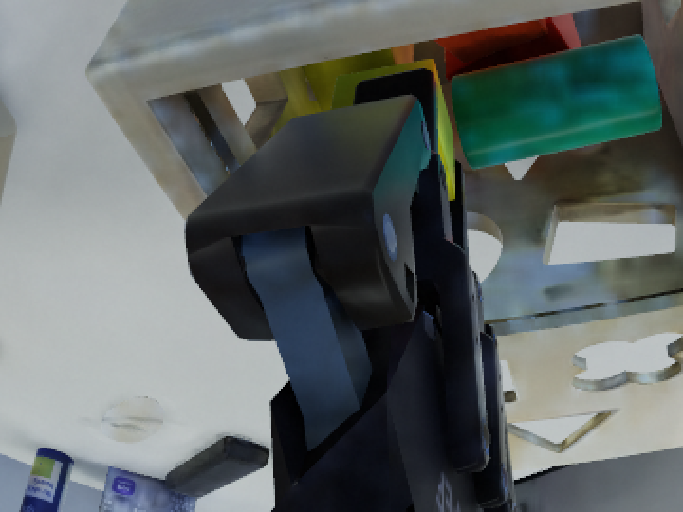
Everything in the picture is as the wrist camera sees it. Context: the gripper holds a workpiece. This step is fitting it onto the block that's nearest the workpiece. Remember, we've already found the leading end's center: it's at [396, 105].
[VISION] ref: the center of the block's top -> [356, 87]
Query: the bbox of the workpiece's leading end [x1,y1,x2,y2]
[335, 56, 453, 148]

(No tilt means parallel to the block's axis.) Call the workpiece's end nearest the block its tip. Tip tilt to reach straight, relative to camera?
3.1° toward the camera.

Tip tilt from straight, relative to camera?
3.1° away from the camera.

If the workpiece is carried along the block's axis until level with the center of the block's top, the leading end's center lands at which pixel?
[397, 83]

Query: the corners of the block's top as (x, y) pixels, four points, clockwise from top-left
[297, 61], [388, 42], [412, 112], [328, 127]

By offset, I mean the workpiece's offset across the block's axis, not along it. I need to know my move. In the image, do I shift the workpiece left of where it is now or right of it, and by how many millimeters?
Left of it, 12.8 mm

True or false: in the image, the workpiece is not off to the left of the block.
True

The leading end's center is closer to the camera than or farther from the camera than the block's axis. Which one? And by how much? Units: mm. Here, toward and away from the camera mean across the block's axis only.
closer, 3.1 mm

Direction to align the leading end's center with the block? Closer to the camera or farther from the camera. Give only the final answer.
farther

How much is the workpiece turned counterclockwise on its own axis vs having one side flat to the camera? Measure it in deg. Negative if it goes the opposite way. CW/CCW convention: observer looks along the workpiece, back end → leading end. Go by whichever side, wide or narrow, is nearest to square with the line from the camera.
16.5
